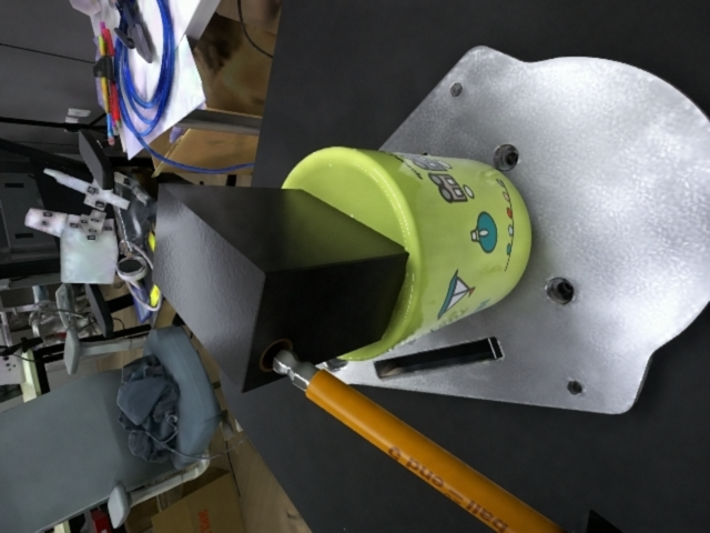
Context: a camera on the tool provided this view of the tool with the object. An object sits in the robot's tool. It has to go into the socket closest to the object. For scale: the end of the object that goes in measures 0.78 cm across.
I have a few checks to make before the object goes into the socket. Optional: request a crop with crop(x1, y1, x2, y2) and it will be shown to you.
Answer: crop(220, 310, 360, 450)
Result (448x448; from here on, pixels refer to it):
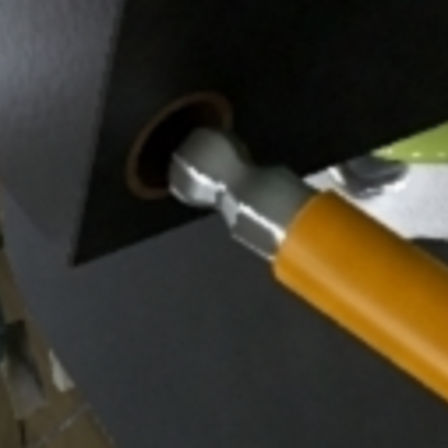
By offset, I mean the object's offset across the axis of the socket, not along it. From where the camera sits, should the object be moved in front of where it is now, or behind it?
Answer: behind
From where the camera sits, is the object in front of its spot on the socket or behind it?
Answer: in front
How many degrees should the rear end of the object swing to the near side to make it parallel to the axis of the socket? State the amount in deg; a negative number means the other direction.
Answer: 15
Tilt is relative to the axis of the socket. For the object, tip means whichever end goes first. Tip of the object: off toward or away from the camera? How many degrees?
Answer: Toward, 15°
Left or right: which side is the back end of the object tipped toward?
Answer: Right
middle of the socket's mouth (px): (180, 145)
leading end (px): (187, 151)
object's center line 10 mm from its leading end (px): (286, 220)
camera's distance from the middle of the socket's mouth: 10.6 cm
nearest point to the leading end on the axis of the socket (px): (194, 160)
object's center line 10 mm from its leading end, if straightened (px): (261, 230)
